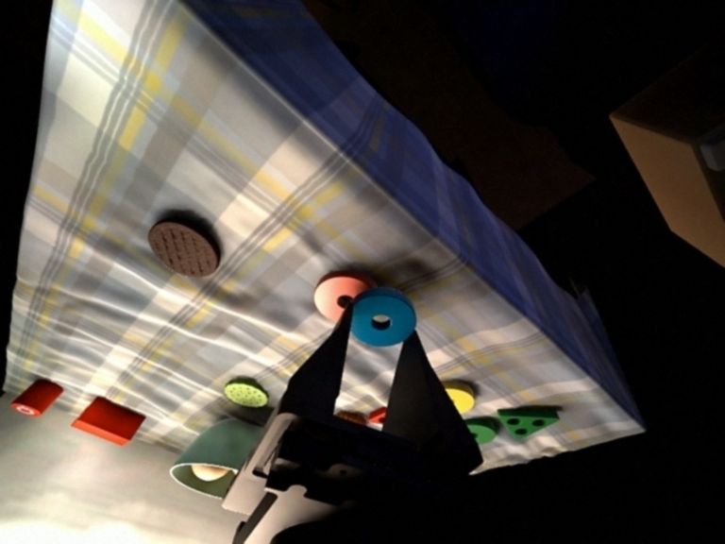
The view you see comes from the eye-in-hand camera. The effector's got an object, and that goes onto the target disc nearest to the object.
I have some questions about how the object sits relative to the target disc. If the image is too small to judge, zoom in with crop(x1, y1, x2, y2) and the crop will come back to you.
crop(260, 190, 500, 430)
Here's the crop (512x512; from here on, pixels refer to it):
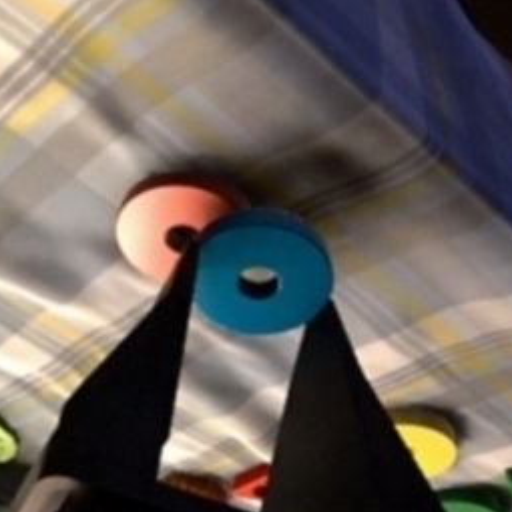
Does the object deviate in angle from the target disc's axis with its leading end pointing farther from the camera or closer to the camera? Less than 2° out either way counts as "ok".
farther
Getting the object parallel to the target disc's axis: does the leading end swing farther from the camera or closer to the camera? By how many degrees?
closer, 5°
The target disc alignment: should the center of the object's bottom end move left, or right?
left
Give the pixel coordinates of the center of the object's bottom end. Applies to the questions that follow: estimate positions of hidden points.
(258, 265)
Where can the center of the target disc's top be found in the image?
(184, 239)
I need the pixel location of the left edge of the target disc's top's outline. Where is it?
(114, 230)
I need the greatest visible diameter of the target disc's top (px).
141 px
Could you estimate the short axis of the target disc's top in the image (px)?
101 px
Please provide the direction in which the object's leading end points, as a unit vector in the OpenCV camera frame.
[0.06, -0.55, 0.83]
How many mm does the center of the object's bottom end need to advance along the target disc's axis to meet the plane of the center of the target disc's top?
6 mm
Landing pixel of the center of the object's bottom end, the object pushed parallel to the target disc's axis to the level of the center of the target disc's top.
(259, 251)
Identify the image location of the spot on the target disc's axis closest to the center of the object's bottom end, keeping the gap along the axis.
(181, 253)
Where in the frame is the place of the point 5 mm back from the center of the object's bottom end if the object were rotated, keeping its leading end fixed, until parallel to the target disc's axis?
(257, 277)
